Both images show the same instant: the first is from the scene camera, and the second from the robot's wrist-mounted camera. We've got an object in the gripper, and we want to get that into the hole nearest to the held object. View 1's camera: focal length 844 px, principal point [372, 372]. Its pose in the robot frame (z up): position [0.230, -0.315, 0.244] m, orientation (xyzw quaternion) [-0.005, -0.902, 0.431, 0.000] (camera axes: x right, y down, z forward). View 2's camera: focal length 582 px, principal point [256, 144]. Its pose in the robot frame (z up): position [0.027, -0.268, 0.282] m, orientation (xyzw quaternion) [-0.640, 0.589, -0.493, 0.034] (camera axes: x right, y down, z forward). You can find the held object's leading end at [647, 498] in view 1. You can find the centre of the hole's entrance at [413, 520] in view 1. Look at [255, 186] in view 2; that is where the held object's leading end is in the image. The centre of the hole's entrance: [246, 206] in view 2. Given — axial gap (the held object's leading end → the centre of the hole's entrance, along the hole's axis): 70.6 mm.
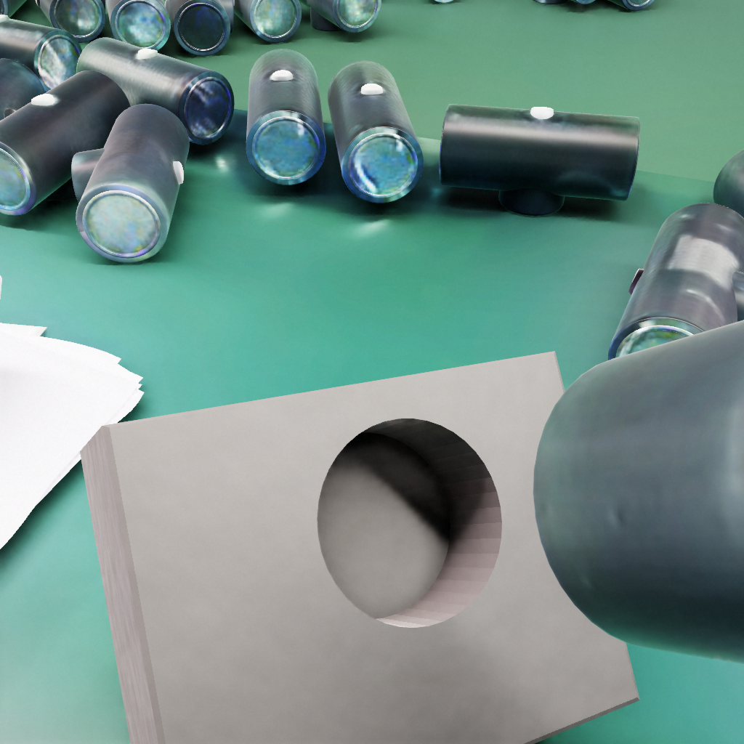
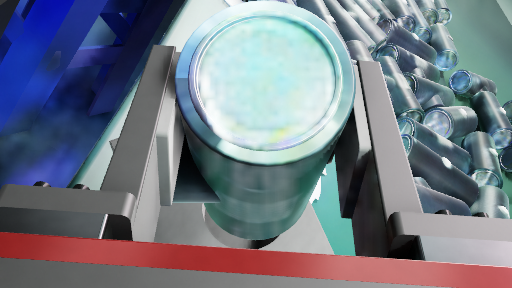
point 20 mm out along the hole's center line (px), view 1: [455, 517]
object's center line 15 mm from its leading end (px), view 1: [717, 493]
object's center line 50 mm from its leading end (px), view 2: [258, 150]
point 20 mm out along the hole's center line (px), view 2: [246, 197]
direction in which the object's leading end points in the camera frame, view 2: [-0.03, 0.33, 0.94]
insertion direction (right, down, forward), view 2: [-0.04, 0.33, 0.94]
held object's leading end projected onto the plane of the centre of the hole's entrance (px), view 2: [250, 220]
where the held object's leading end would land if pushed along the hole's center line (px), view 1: [443, 515]

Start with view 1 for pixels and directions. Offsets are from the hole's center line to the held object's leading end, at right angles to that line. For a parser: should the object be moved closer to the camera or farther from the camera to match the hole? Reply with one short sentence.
It should be moved closer to the camera.

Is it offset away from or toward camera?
Away

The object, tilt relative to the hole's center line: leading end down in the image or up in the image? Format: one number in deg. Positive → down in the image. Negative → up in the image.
-1

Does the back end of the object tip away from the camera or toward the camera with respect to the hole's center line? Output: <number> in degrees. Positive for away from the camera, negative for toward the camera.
0
